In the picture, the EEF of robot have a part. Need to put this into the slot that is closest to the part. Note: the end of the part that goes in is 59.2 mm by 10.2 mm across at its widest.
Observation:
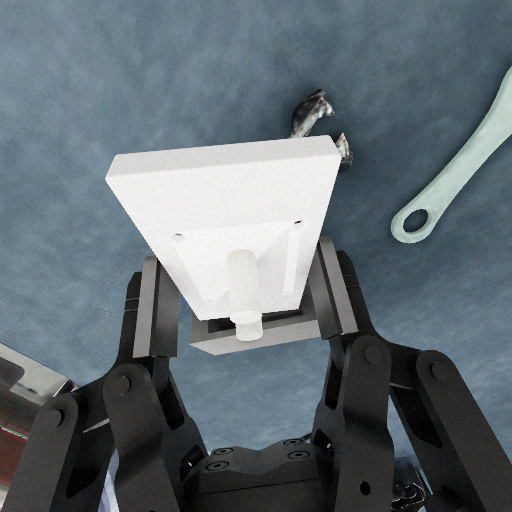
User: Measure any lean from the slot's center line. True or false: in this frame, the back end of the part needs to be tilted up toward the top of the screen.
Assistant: False

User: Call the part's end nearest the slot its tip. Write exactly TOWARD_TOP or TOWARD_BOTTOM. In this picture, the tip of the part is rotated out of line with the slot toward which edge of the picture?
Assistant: TOWARD_BOTTOM

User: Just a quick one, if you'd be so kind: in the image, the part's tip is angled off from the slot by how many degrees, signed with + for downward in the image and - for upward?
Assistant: +2°

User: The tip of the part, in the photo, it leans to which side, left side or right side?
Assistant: left

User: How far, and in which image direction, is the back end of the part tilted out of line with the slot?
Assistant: 14° to the right

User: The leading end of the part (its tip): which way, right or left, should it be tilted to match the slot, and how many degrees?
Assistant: Right, 14°

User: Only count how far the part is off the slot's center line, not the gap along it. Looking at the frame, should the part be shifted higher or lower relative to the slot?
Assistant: Lower
